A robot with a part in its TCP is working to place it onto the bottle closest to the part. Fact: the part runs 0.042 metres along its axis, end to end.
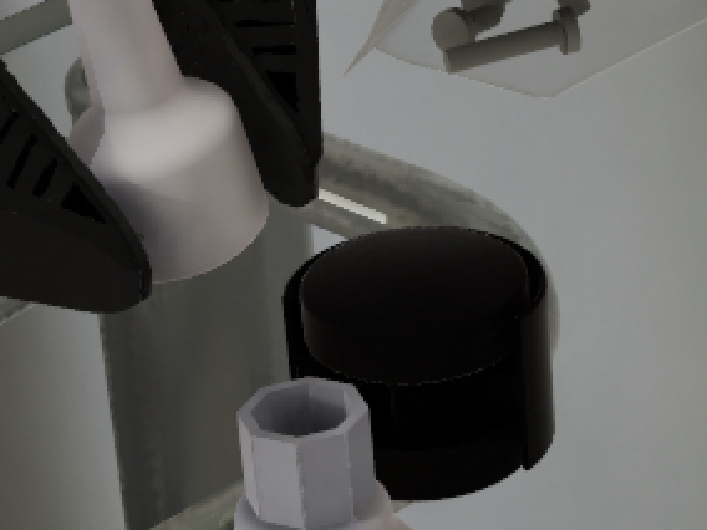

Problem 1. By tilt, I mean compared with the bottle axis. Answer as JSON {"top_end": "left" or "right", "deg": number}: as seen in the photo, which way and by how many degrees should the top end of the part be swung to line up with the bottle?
{"top_end": "right", "deg": 9.4}
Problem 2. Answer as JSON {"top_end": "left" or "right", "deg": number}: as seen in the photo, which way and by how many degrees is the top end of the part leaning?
{"top_end": "left", "deg": 9.4}
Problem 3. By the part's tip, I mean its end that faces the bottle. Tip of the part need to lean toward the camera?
Yes
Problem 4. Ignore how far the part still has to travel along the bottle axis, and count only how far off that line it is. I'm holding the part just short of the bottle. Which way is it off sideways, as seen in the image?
Left.
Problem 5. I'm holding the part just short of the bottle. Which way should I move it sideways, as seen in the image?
Right.
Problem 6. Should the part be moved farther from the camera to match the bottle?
Yes
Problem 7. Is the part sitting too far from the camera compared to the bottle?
No
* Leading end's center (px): (183, 235)
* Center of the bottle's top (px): (302, 409)
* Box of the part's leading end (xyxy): [96, 184, 271, 288]
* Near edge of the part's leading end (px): (188, 282)
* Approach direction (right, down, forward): [0.11, 0.83, 0.55]
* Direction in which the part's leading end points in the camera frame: [0.26, 0.77, 0.59]
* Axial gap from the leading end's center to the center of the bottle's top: 24.8 mm
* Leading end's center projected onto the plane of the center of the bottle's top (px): (207, 433)
